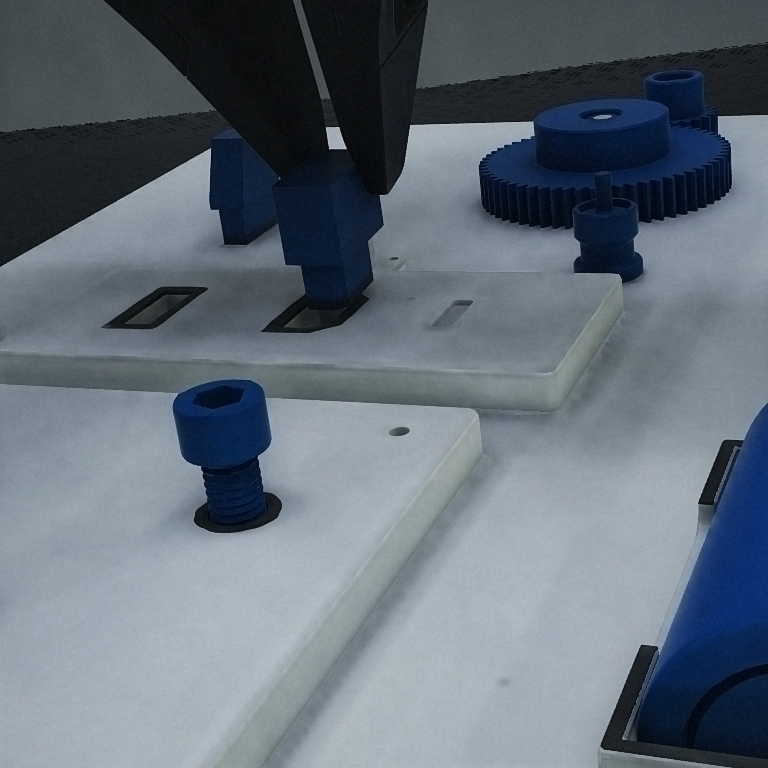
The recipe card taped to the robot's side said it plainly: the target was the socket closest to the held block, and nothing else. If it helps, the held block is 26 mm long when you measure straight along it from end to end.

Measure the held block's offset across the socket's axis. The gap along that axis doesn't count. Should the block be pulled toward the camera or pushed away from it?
pulled

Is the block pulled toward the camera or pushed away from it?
pushed

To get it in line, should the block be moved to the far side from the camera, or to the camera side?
To the camera side, 2.8 mm.

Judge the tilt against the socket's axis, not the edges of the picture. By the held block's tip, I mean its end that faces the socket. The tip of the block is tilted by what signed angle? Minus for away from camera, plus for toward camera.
-4°

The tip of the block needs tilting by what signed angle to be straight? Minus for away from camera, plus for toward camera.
+4°

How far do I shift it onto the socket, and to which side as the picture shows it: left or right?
5.1 mm to the left

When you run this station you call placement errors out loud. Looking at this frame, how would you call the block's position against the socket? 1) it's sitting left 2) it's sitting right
2
